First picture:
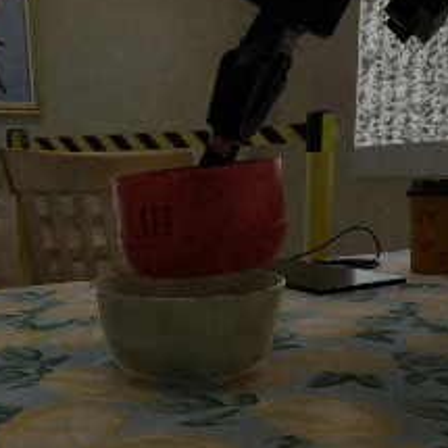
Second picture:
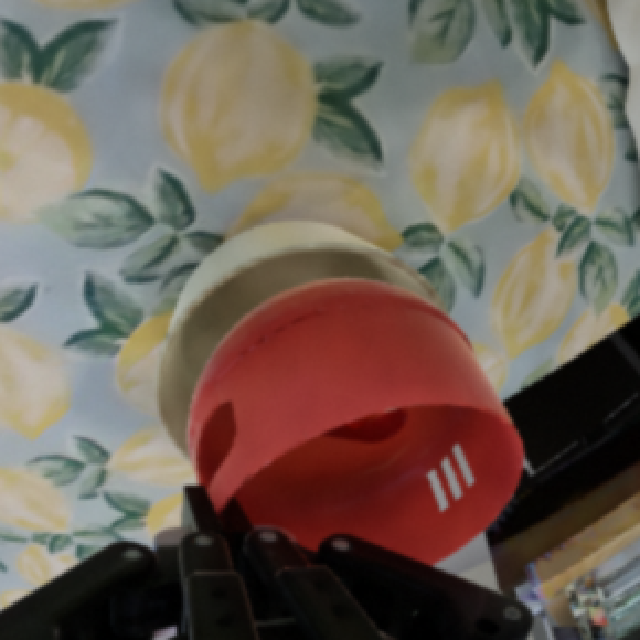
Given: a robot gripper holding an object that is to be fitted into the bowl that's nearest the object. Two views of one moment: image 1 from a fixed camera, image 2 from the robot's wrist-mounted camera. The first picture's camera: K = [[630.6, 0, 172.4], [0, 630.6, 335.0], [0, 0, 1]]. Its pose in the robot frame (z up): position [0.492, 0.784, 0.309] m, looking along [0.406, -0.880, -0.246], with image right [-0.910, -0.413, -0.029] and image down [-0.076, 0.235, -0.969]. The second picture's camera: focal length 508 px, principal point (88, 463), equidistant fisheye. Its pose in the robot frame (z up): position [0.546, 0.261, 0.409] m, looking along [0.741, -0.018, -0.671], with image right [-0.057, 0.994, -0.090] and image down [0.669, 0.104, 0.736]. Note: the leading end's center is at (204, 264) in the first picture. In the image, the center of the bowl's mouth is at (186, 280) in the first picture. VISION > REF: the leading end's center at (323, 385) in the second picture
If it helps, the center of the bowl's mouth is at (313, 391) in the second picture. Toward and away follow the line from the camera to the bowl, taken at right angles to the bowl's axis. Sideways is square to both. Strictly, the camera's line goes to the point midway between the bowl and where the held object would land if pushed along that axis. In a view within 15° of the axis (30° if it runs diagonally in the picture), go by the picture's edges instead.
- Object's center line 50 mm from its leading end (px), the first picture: (197, 195)
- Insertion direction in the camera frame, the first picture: [0.03, 0.97, 0.25]
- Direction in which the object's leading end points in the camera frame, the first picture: [0.11, 0.96, 0.27]
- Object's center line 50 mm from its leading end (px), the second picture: (358, 481)
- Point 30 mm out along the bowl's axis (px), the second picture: (329, 438)
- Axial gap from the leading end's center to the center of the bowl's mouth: 12.2 mm
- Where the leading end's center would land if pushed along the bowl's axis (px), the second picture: (316, 368)
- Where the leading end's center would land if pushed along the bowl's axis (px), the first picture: (204, 280)
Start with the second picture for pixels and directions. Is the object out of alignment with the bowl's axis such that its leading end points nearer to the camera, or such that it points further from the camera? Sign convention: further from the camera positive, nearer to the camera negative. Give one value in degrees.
-5
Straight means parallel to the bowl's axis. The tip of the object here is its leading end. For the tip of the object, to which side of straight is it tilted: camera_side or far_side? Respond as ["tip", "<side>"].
["tip", "camera_side"]
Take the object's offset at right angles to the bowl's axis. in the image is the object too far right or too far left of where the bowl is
too far right
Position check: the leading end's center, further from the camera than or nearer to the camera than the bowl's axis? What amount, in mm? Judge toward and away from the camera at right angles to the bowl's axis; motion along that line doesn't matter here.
Nearer, 12.4 mm
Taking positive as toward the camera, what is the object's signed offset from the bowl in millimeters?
+12.4 mm
